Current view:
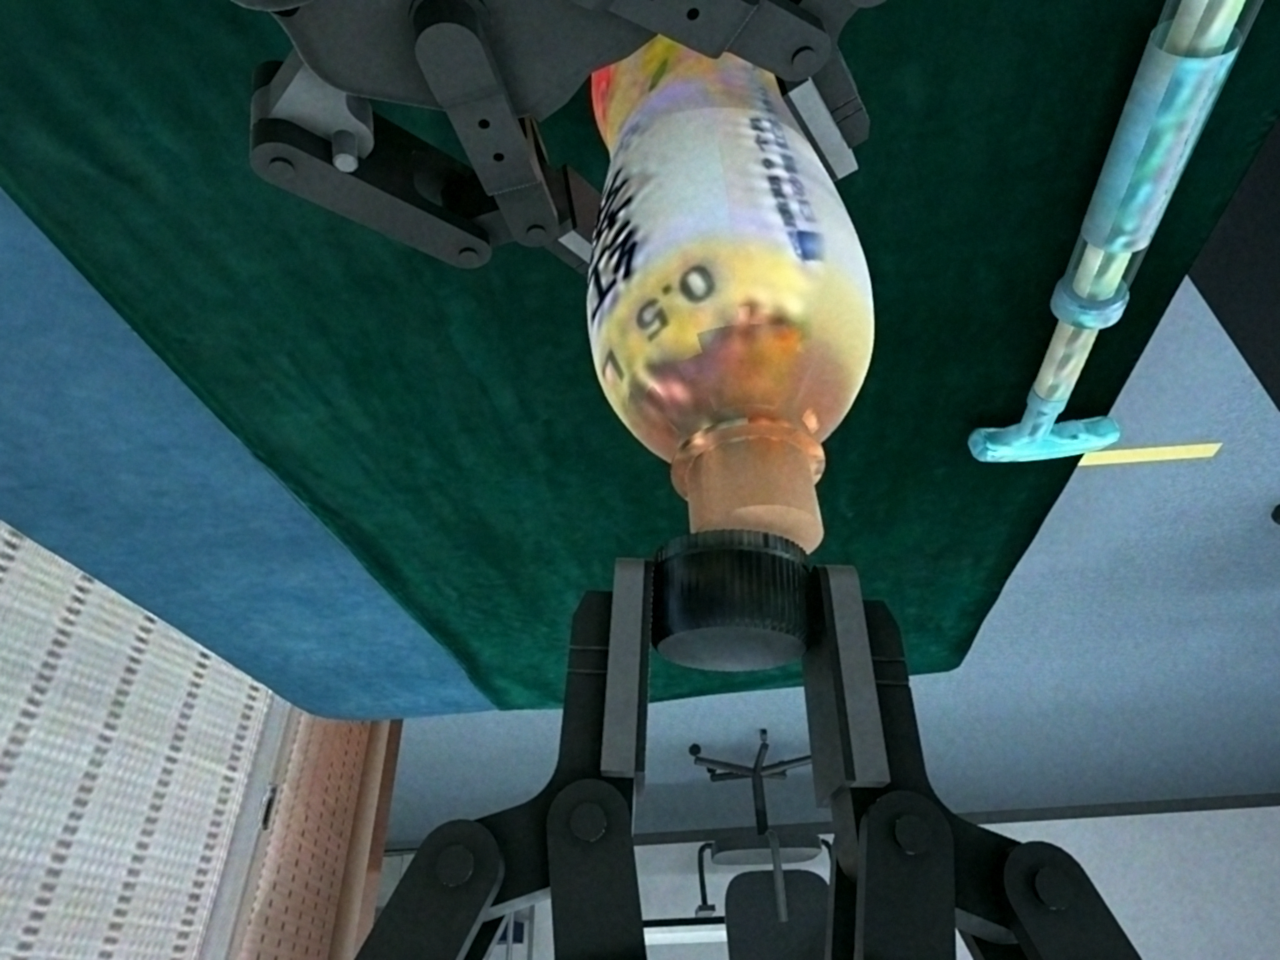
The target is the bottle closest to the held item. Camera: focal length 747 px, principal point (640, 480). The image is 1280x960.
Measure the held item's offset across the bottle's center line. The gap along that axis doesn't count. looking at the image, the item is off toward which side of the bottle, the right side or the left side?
the left side

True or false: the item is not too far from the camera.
False

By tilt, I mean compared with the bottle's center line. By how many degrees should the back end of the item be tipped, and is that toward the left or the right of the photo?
4°, toward the right.

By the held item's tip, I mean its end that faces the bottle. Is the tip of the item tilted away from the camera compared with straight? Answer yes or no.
no

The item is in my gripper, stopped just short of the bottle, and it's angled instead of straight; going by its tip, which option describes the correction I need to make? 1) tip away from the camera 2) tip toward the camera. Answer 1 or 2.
1
